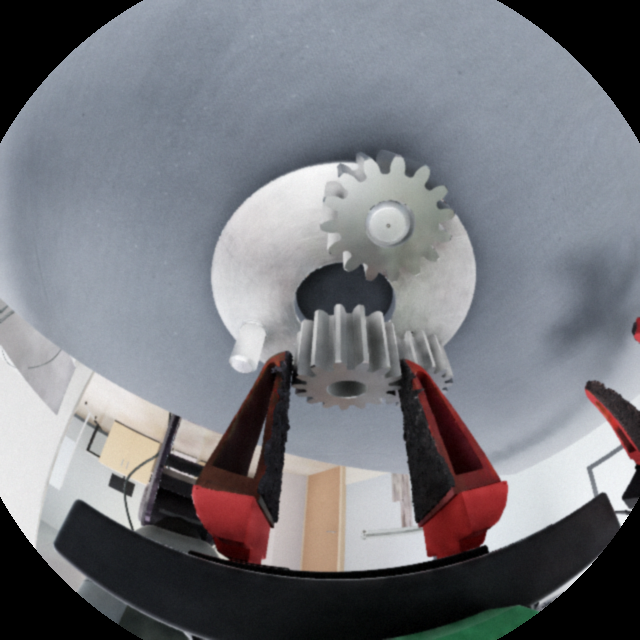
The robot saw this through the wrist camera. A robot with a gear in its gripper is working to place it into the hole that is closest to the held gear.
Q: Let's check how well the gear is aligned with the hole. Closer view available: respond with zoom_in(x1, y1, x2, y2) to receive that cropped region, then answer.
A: zoom_in(250, 250, 480, 480)
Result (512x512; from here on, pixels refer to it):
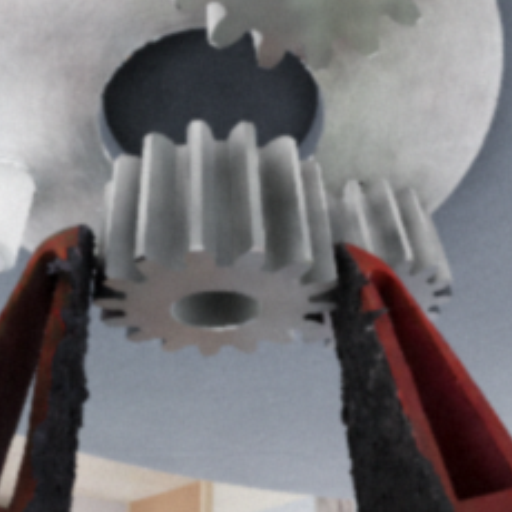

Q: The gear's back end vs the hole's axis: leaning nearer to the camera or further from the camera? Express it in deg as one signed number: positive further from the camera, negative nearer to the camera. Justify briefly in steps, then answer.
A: Leading end at (214, 195)
20 mm back along its center line: (216, 285)
If it were straight, that would be at (217, 278)
The difference has a component of 8.0 px further from the camera
At about 3.31 px/mm, that's 8.0 / 3.31 = 2.4 mm
Its back end leans asin(2.4 / 20) = 7° that way, so its leading end points nearer to the camera
Answer: 7

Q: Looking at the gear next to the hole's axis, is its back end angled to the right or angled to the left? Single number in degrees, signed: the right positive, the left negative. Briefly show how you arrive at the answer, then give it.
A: Leading end at (214, 195)
20 mm back along its center line: (216, 285)
If it were straight, that would be at (217, 278)
The difference has a component of 1.2 px to the left
At about 5.76 px/mm, that's 1.2 / 5.76 = 0.2 mm
Its back end leans asin(0.2 / 20) = 1° that way, so its leading end points to the right
Answer: -1
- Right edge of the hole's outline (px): (324, 124)
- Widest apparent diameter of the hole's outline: 225 px
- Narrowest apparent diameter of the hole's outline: 176 px
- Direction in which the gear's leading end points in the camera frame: [0.05, -0.75, 0.66]
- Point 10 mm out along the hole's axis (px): (213, 158)
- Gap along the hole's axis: 20.6 mm
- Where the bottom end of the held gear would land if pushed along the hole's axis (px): (211, 128)
